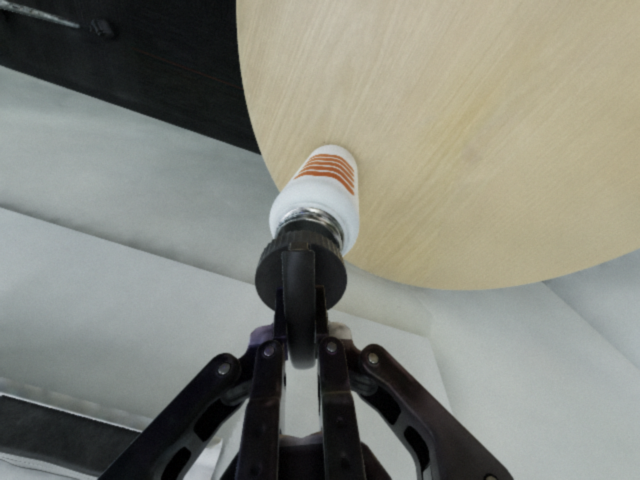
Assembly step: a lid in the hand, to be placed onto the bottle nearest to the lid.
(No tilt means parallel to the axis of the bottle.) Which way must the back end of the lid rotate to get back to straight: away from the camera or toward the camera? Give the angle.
Away from the camera, 10°

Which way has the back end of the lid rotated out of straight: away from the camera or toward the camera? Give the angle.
Toward the camera, 10°

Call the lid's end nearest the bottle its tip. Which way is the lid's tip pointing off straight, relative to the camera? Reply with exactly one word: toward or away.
away

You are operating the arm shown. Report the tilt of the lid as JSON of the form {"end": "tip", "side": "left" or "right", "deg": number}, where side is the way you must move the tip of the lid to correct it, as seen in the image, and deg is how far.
{"end": "tip", "side": "right", "deg": 9}

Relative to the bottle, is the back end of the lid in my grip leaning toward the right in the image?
Yes

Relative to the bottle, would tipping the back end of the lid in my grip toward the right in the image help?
No

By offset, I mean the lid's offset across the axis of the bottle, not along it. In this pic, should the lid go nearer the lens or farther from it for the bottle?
Nearer

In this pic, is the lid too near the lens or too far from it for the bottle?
Too far
